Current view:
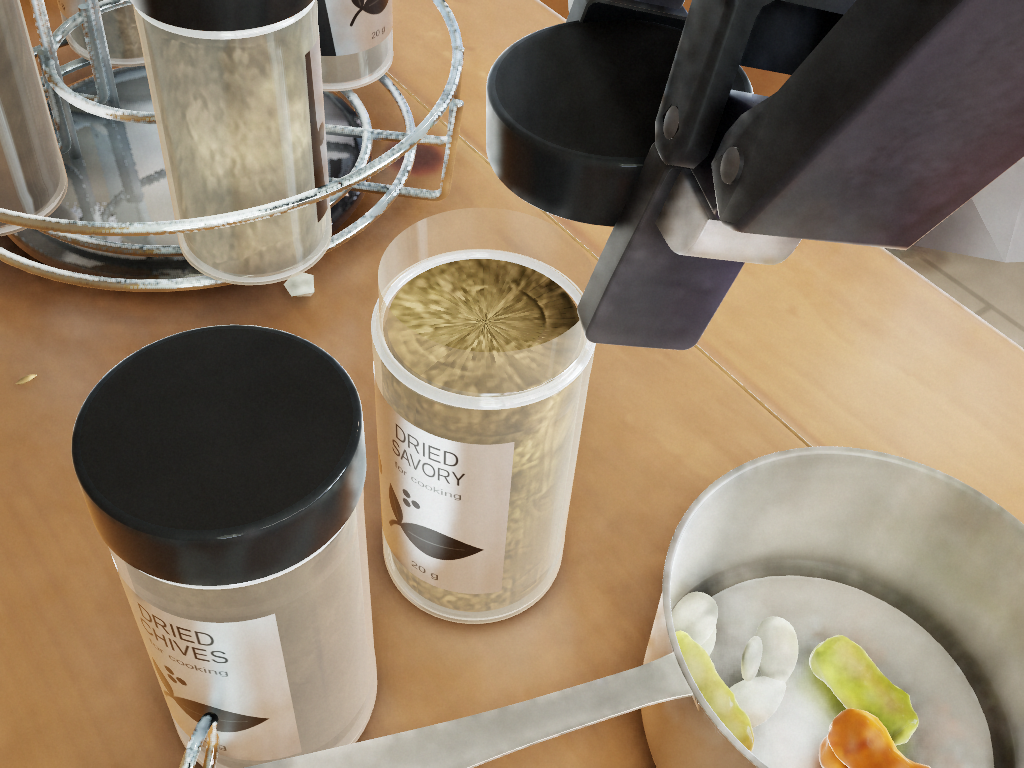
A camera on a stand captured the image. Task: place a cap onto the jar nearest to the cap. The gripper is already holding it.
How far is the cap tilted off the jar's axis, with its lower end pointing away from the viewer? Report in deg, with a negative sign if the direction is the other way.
0

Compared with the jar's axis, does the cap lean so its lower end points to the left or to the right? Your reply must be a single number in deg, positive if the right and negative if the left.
3

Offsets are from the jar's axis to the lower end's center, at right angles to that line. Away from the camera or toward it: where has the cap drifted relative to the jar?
Away from it

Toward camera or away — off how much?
11 mm away from the camera.
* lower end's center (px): (613, 146)
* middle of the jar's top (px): (484, 317)
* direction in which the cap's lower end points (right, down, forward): [-0.01, 0.68, 0.73]
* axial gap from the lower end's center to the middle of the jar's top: 33 mm
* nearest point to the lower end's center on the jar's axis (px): (492, 173)
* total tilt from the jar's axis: 3°
